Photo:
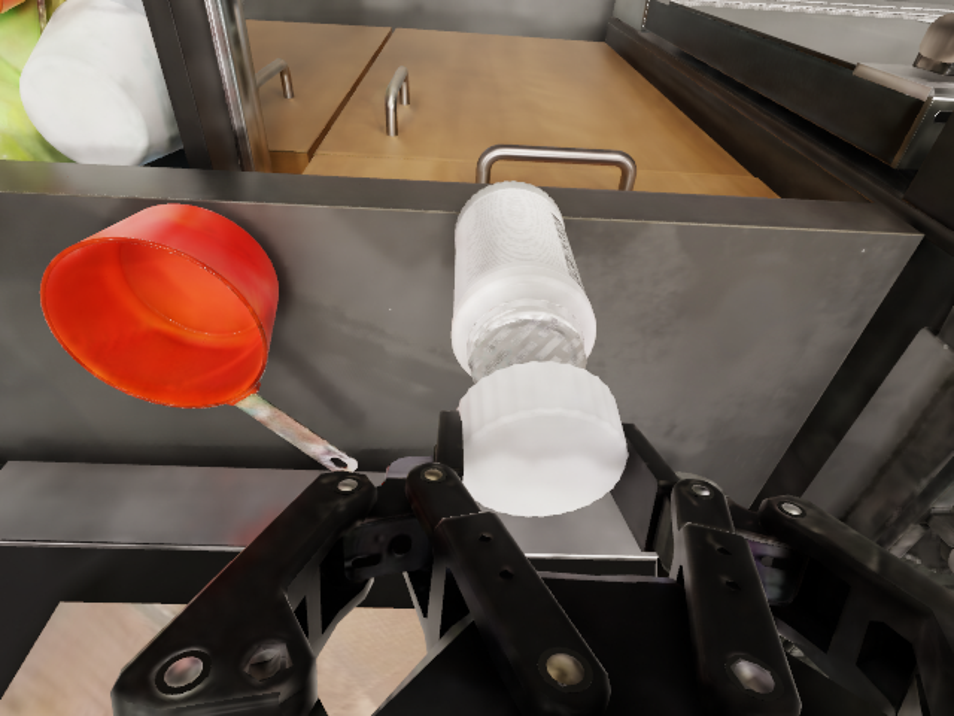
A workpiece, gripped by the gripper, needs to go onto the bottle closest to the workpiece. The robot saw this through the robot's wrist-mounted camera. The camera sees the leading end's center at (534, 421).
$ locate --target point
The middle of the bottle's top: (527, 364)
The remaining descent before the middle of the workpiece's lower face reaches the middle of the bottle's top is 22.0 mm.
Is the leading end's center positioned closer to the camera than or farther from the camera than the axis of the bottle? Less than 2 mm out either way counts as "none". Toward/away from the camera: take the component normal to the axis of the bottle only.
farther
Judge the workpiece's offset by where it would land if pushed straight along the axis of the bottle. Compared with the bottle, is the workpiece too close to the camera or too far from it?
Too far
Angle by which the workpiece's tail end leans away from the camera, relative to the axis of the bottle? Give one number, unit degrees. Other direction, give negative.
+1
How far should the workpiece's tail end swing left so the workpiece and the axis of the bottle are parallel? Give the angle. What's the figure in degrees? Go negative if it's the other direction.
0
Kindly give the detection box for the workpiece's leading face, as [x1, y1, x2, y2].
[454, 360, 616, 470]
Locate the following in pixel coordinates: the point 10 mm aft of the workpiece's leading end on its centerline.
(538, 445)
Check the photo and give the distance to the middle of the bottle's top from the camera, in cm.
18.3 cm
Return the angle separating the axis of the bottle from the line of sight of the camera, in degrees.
41
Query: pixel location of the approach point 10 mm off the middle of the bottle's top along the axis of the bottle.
(529, 383)
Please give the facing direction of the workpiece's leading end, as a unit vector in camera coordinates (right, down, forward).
[-0.02, -0.66, 0.75]
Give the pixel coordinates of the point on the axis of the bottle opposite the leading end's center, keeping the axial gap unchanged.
(533, 409)
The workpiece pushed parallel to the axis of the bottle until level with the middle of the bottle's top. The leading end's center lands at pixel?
(528, 375)
